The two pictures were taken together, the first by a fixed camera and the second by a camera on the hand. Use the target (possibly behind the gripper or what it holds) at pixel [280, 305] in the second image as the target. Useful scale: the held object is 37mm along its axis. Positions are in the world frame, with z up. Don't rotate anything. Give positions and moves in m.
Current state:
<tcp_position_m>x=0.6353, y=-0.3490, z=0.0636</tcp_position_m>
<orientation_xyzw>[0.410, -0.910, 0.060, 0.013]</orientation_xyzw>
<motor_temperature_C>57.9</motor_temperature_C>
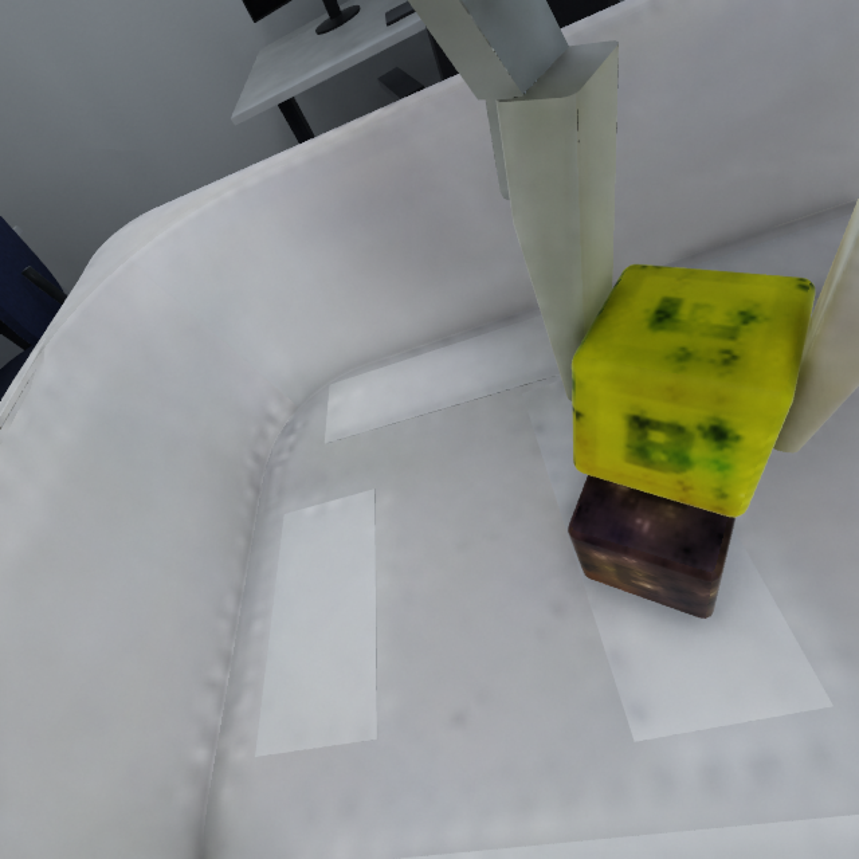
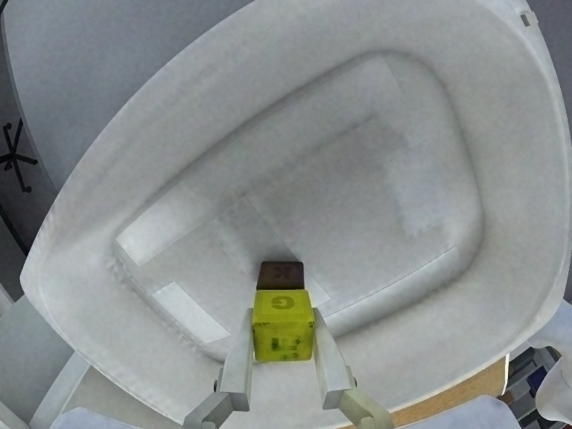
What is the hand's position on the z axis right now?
0.0636
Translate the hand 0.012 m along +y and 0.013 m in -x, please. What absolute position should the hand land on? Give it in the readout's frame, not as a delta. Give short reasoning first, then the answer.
Now at x=0.6353, y=-0.3490, z=0.0636
Move by x=-0.0130, y=0.0120, z=0.0000
x: 0.6353 - 0.0130 = 0.6223
y: -0.3490 + 0.0120 = -0.3370
z: 0.0636 + 0.0000 = 0.0636
=> x=0.6223, y=-0.3370, z=0.0636
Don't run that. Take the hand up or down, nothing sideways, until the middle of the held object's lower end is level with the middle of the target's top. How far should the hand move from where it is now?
x=0.0000, y=0.0000, z=-0.0126
